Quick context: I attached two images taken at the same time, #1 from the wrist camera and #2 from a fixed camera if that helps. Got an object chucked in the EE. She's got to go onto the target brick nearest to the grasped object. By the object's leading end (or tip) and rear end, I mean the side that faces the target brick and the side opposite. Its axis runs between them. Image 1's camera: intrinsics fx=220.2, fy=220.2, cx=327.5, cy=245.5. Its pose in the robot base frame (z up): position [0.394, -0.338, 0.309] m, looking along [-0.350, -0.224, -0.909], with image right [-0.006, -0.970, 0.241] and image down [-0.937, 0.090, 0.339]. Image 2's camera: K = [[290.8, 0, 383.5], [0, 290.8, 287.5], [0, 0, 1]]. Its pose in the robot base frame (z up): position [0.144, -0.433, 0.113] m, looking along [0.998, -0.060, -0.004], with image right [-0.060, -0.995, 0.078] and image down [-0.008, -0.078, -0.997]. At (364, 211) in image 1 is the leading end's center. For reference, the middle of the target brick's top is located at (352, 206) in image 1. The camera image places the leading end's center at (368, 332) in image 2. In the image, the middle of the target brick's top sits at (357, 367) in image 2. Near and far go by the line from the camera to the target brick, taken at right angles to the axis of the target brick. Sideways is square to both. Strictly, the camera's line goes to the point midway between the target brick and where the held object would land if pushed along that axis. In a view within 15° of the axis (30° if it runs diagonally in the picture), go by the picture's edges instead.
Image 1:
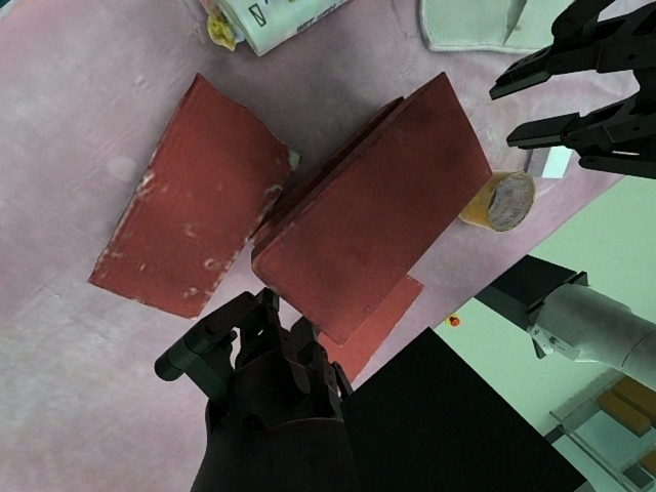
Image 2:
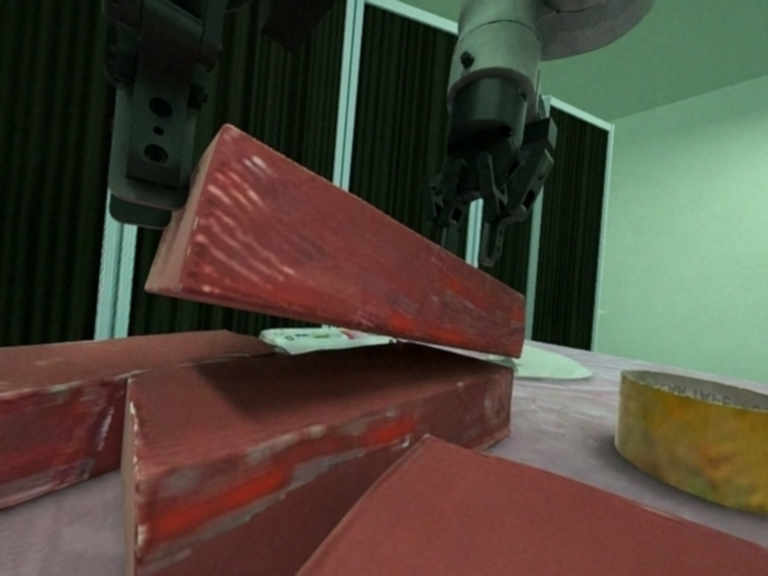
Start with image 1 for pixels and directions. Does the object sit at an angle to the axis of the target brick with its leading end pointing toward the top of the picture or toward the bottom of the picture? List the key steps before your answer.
Leading end at (364, 211)
50 mm back along its center line: (391, 212)
If it were straight, that would be at (386, 221)
The difference has a component of 11.1 px toward the top of the picture
At about 1.13 px/mm, that's 11.1 / 1.13 = 9.8 mm
Its rear end leans asin(9.8 / 50) = 11° that way, so its leading end points toward the bottom of the picture
So: Down
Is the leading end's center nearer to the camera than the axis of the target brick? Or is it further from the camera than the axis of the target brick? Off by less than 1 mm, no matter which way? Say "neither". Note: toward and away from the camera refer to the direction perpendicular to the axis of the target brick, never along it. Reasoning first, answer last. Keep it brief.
Image 1: leading end at (364, 211), target brick at (352, 206)
Image 2: leading end at (368, 332), target brick at (357, 367)
Let g be the gap along the axis, d the offset away from image 1's camera, and s the offset downward in image 1
s ≈ -1.5 mm
In image 1 it looks 14.9 mm out along the axis: 0.38 g + 0.92 d + 0.01 s = 14.9
In image 2 it looks 24.0 mm out along the axis: 0.96 g - 0.13 d - 0.24 s = 24.0
Solving: g = 25.4 mm, d = 5.7 mm
So: Further
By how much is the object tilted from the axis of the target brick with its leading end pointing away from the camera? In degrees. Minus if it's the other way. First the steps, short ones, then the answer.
Leading end at (364, 211)
50 mm back along its center line: (391, 212)
If it were straight, that would be at (386, 221)
The difference has a component of 0.8 px further from the camera
At about 0.94 px/mm, that's 0.8 / 0.94 = 0.9 mm
Its rear end leans asin(0.9 / 50) = 1° that way, so its leading end points nearer to the camera
So: -1
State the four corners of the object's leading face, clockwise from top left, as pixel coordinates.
(247, 254), (407, 97), (453, 179), (324, 320)
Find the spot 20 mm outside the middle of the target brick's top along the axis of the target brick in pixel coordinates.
(358, 209)
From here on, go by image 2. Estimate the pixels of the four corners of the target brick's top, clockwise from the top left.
(127, 367), (410, 340), (517, 367), (136, 483)
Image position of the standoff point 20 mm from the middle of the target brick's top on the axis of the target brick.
(359, 338)
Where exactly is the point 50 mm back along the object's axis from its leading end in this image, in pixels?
(381, 262)
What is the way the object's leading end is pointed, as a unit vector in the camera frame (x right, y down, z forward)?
[-0.17, 0.97, -0.17]
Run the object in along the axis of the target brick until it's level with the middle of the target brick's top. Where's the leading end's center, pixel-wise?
(365, 368)
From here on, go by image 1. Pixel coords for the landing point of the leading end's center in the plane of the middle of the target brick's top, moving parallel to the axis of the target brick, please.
(356, 207)
